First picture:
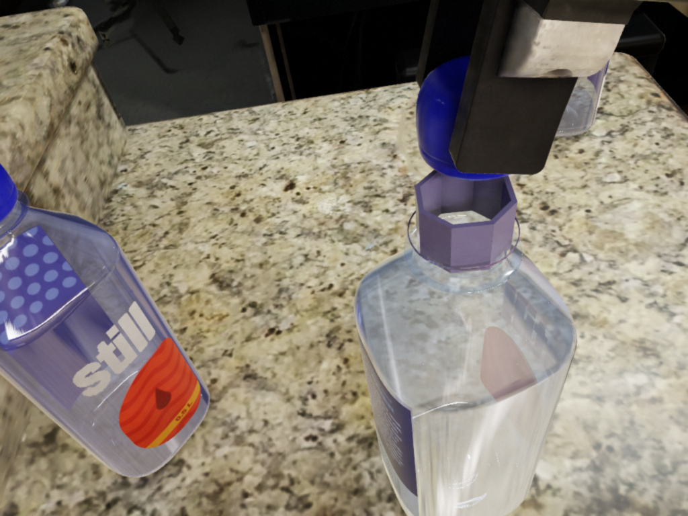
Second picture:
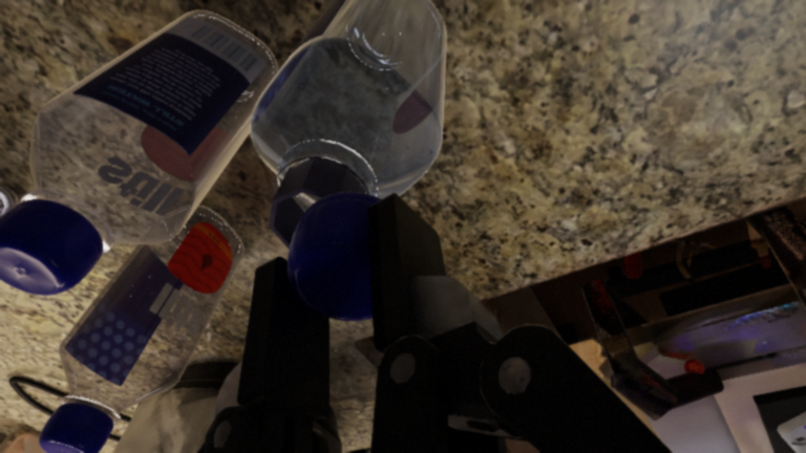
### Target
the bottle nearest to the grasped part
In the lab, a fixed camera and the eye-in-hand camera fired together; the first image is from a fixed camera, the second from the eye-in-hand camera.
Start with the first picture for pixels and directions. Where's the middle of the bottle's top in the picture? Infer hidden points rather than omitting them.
[464, 193]
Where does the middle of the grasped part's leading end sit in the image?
[478, 147]
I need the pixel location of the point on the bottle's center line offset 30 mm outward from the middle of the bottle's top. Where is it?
[468, 89]
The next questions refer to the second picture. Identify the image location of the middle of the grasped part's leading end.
[355, 235]
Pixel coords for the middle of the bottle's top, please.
[312, 225]
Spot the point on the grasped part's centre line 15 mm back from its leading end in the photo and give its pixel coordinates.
[347, 272]
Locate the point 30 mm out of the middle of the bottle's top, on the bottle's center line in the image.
[283, 304]
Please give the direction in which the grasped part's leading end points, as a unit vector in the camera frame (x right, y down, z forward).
[0.04, -0.60, 0.80]
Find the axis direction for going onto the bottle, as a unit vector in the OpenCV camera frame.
[0.09, -0.64, 0.77]
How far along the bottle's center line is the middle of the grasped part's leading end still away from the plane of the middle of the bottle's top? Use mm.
4.6 mm
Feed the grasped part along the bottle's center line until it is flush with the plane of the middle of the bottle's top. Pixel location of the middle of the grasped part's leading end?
[358, 225]
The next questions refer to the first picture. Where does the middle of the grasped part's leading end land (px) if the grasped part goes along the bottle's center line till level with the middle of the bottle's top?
[477, 161]
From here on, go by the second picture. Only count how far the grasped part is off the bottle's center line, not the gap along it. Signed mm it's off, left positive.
-12.5 mm
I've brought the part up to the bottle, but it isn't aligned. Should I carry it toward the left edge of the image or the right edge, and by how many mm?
The left edge, 12.5 mm
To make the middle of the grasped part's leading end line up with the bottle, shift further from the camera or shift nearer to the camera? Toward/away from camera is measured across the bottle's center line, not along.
further
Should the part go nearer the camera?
No
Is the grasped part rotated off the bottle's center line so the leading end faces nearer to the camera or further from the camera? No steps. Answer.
further
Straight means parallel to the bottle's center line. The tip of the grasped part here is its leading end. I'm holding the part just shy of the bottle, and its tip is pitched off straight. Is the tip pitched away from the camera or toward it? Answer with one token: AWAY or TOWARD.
AWAY
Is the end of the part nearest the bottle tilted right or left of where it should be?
left
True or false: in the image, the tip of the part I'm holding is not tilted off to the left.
False
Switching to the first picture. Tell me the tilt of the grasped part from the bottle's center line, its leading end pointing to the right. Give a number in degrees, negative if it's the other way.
2
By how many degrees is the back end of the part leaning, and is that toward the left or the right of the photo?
2°, toward the left.
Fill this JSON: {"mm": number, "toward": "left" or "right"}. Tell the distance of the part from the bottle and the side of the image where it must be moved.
{"mm": 2.9, "toward": "left"}
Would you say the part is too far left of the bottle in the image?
No
